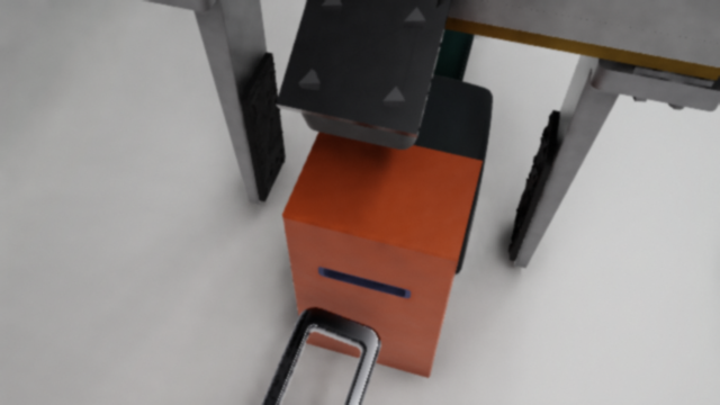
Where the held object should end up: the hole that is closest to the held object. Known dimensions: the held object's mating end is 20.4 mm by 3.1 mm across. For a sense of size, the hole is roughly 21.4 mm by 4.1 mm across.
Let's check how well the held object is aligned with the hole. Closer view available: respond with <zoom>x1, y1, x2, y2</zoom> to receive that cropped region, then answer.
<zoom>290, 175, 520, 405</zoom>
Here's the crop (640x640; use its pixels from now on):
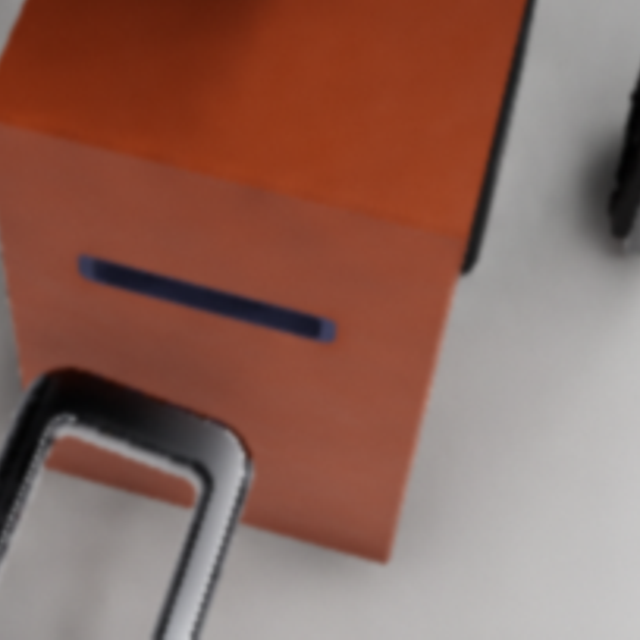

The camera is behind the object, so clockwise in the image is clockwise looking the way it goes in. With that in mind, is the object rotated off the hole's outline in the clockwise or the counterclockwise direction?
It's rotated off in the clockwise direction.

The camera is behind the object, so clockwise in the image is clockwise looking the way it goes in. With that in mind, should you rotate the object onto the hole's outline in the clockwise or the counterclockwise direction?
Rotate it in the counterclockwise direction.

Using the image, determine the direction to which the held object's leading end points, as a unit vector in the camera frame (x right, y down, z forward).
[0.30, -0.73, 0.61]

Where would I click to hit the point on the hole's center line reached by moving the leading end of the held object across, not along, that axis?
(164, 422)

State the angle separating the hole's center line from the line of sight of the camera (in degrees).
62

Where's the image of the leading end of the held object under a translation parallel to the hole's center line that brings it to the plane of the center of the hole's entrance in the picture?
(193, 276)

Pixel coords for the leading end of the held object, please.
(151, 400)

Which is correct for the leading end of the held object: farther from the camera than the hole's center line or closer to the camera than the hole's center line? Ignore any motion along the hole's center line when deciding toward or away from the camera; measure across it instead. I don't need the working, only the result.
closer

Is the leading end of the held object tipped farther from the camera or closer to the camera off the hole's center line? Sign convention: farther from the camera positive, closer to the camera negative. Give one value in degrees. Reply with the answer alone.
+4

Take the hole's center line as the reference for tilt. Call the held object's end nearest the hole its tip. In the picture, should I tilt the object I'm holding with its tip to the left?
Yes
